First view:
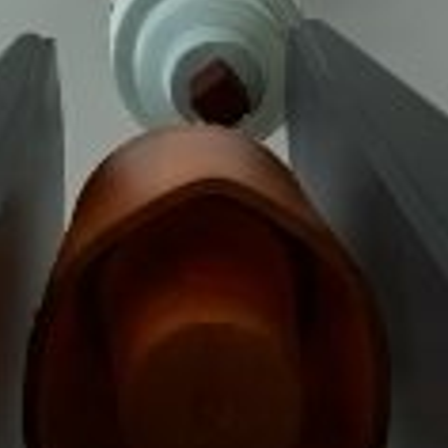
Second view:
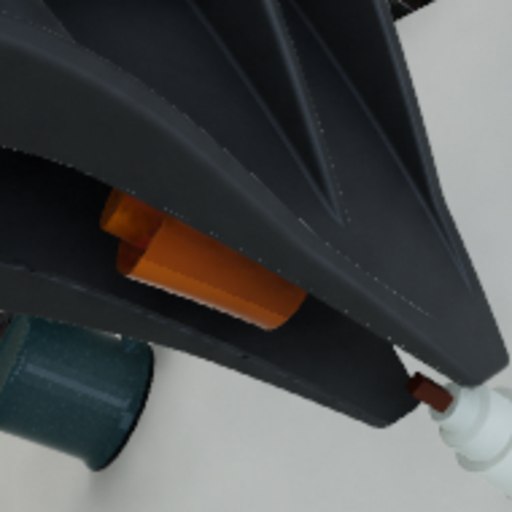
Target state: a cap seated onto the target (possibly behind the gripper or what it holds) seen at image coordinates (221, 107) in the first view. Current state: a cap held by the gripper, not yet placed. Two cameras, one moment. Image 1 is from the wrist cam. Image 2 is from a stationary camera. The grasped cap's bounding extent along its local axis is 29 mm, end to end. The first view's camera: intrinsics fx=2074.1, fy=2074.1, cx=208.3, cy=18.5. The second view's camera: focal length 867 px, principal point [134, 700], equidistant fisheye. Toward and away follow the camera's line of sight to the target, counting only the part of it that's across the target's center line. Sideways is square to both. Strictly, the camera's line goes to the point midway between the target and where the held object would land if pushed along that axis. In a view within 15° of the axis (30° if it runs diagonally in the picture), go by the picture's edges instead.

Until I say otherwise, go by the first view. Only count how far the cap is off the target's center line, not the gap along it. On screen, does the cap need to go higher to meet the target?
Yes

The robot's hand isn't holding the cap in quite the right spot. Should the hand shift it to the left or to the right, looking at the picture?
It should shift it to the right.
